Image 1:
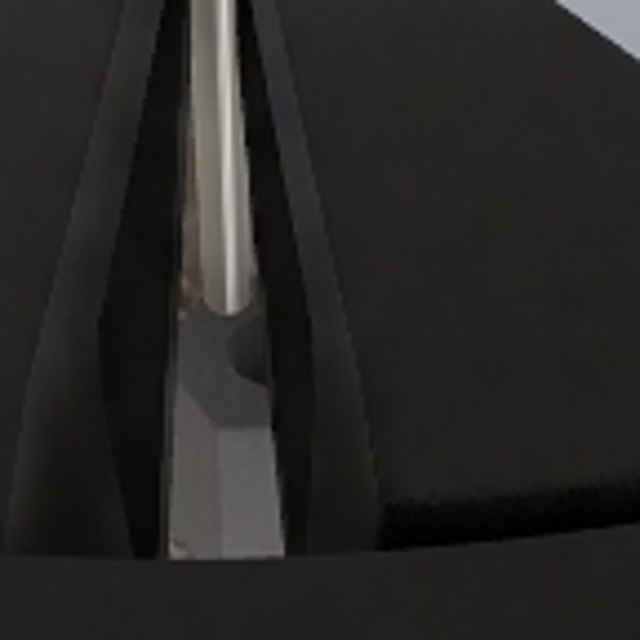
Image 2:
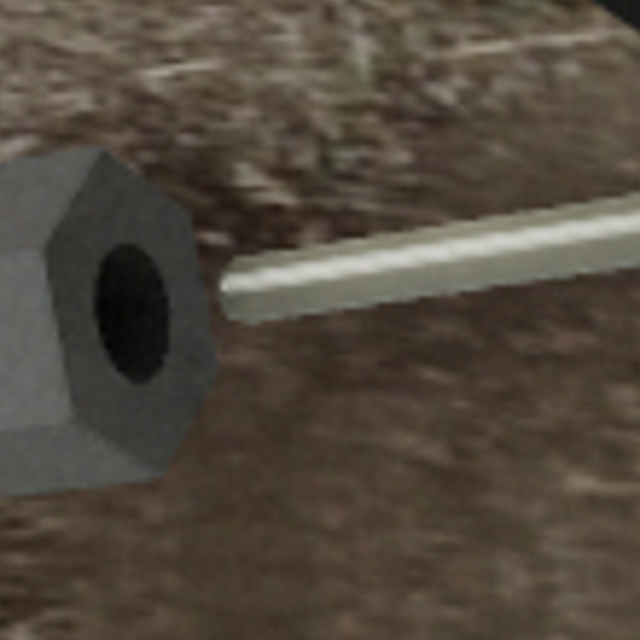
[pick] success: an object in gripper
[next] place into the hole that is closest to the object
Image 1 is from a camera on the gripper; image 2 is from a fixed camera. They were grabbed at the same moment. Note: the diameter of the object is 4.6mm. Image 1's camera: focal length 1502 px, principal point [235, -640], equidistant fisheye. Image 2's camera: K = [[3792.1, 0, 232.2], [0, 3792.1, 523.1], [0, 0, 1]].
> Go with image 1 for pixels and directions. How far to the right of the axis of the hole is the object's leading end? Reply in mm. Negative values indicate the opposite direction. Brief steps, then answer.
Leading end at [227, 301], hole at [277, 349]
Gap along the axis ≈ 4.7 mm
Pushed straight in, it lands at [228, 329]
Its miss has a component of 49.2 px left
Scale that way ≈ 10.2 px/mm
Offset = 49.2 / 10.2 = 4.8 mm
So: -4.8
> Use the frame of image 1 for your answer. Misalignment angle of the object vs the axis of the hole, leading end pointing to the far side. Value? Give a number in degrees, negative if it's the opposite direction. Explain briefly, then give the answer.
If it were straight, the object would be seen about 39° from end-on
It's seen about 39° from end-on
Its rear end leans 39 - 39 = 0°
So: 0
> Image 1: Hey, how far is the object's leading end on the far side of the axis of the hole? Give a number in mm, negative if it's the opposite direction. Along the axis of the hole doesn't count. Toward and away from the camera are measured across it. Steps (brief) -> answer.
Image 1: leading end at [227, 301], hole at [277, 349]
Image 2: leading end at [230, 292], hole at [133, 312]
Let g be the gap along the axis, d the offset away from image 1's camera, and s the offset to the right in image 1
s ≈ -4.8 mm
In image 1 it looks 4.8 mm out along the axis: 0.6 g + 0.8 d + 0.02 s = 4.8
In image 2 it looks -0.4 mm across the axis (down is positive): 0.84 d + 0.54 s = -0.4
Solving: g = 4.7 mm, d = 2.6 mm
So: 2.6
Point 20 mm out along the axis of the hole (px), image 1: [279, 221]
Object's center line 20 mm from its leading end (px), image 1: [222, 167]
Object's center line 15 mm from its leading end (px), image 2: [420, 263]
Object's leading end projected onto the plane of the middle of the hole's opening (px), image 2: [173, 300]
